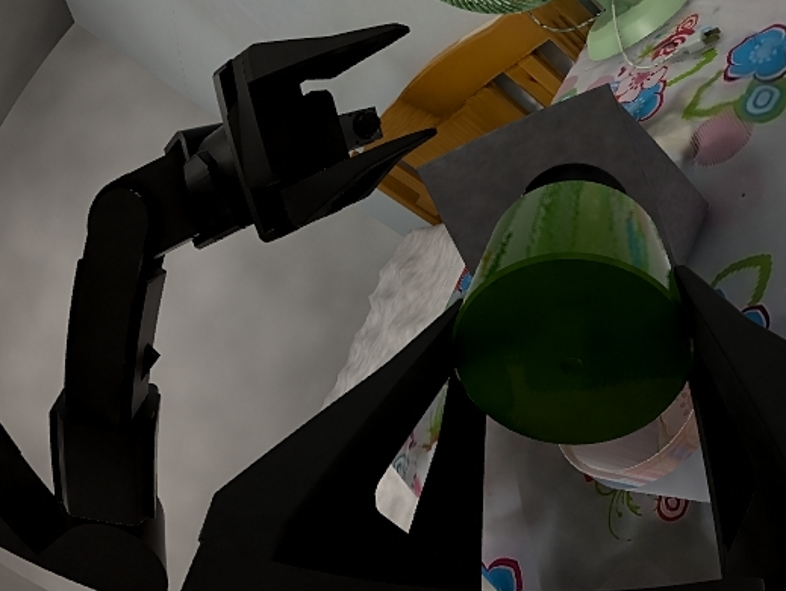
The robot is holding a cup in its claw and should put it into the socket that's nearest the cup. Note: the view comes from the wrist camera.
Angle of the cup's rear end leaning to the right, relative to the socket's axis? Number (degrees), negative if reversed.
-1
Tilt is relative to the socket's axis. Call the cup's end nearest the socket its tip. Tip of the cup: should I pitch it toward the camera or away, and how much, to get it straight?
Away, 5°
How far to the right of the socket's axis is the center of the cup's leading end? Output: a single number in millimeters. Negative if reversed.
1
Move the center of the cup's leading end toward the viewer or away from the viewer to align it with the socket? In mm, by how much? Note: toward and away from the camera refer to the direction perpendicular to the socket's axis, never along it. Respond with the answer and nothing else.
Away, 7 mm
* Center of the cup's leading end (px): [575, 266]
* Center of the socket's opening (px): [575, 221]
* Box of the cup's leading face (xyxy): [487, 181, 664, 338]
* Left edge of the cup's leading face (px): [488, 264]
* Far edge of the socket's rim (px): [574, 275]
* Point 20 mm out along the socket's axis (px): [574, 235]
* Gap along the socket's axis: 71 mm
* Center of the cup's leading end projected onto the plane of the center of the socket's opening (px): [576, 206]
